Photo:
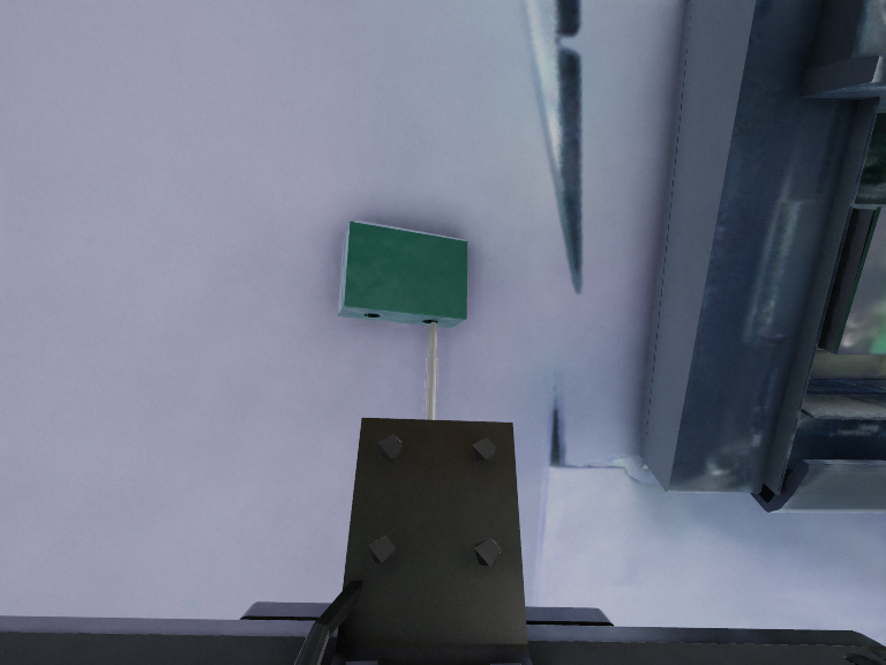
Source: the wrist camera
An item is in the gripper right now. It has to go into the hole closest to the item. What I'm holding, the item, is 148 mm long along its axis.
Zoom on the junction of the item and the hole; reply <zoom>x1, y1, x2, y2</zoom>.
<zoom>370, 310, 490, 430</zoom>
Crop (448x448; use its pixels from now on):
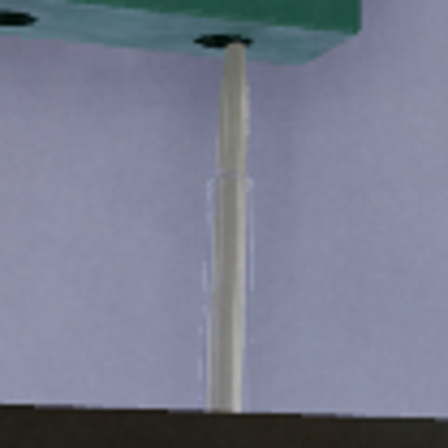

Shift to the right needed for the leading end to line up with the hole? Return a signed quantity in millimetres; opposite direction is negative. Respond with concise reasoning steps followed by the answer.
Leading end at (235, 46), hole at (223, 42)
Gap along the axis ≈ 1.0 mm
Pushed straight in, it lands at (235, 37)
Its miss has a component of 11.8 px to the right
Scale that way ≈ 9.15 px/mm
Offset = 11.8 / 9.15 = 1.3 mm
So: -1.3

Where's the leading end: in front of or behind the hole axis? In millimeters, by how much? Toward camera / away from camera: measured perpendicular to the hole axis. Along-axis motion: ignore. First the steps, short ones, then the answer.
Leading end at (235, 46), hole at (223, 42)
Gap along the axis ≈ 1.0 mm
Pushed straight in, it lands at (235, 37)
Its miss has a component of 4.5 px toward the viewer
Scale that way ≈ 2.19 px/mm
Offset = 4.5 / 2.19 = 2.1 mm
So: in front, 2.1 mm

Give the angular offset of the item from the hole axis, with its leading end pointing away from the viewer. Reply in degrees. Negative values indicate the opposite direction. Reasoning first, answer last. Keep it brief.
If it were straight, the item would be seen about 77° from end-on
It's seen about 64° from end-on
Its tail end leans 77 - 64 = 13° toward the viewer, so its leading end points away from the viewer
So: 13
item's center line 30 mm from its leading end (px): (226, 314)
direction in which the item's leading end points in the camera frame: [0.02, -0.91, 0.42]
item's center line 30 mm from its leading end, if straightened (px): (228, 327)
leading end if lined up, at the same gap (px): (223, 50)
